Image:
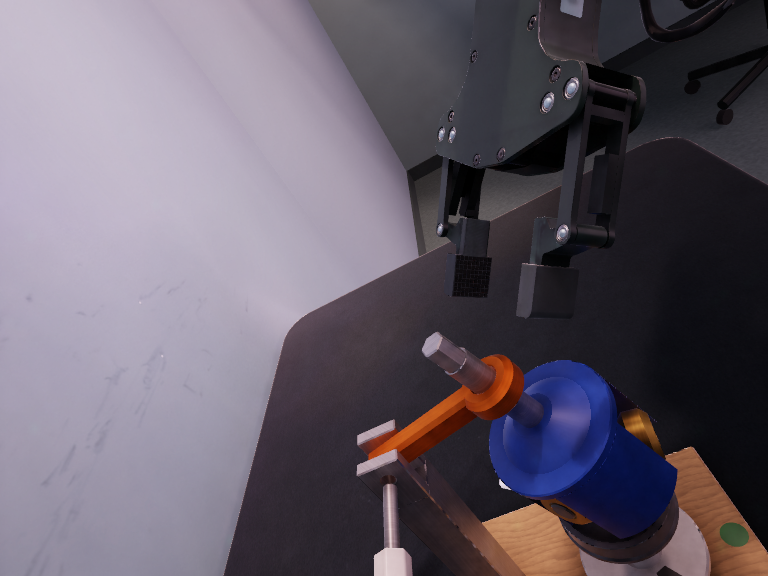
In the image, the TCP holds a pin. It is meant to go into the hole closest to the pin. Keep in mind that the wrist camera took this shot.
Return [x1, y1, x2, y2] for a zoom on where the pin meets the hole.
[330, 460, 430, 560]
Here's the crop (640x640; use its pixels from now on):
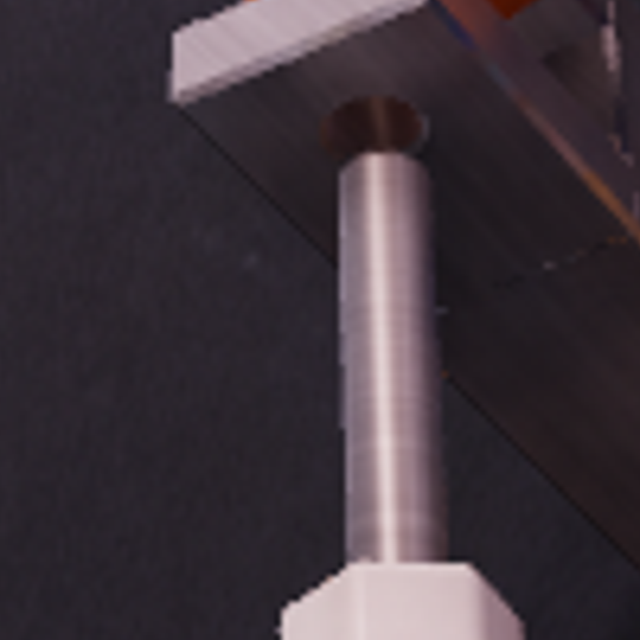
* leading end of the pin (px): [383, 166]
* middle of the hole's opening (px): [373, 130]
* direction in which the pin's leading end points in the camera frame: [-0.03, -0.61, 0.79]
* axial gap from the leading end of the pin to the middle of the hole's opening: 3.2 mm
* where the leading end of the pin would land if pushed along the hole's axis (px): [381, 124]
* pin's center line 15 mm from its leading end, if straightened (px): [393, 378]

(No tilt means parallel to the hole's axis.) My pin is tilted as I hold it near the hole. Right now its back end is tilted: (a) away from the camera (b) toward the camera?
a
